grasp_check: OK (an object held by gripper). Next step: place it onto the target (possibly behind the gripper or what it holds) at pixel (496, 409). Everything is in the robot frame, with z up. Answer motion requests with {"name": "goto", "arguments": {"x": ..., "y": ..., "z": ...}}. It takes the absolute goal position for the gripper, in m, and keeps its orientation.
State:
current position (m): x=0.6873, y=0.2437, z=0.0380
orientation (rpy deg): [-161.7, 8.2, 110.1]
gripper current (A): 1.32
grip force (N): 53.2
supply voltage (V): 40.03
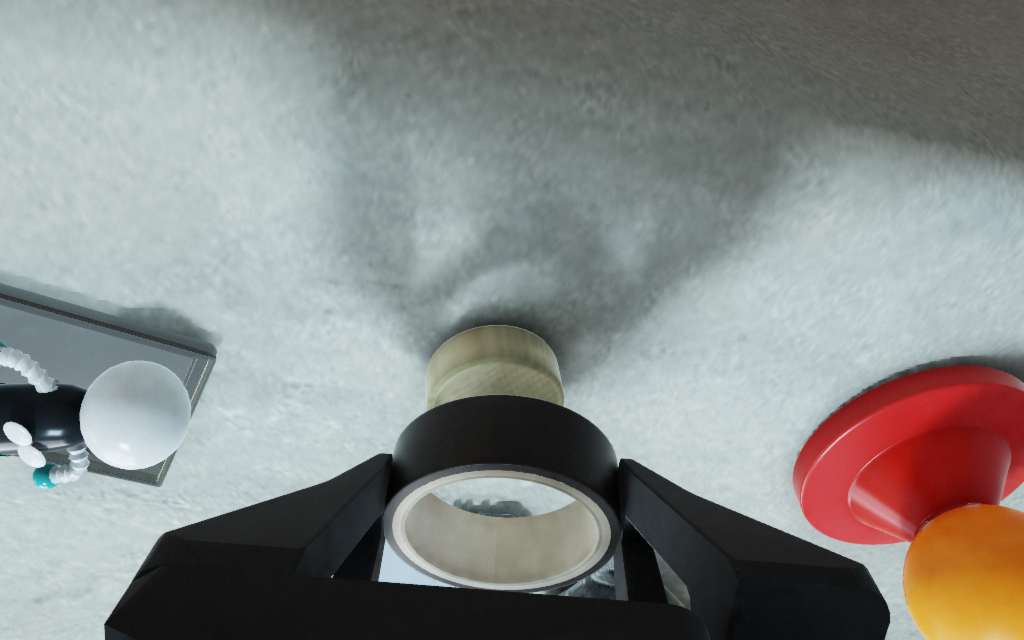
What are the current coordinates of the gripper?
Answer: x=0.6873, y=0.2437, z=0.0380
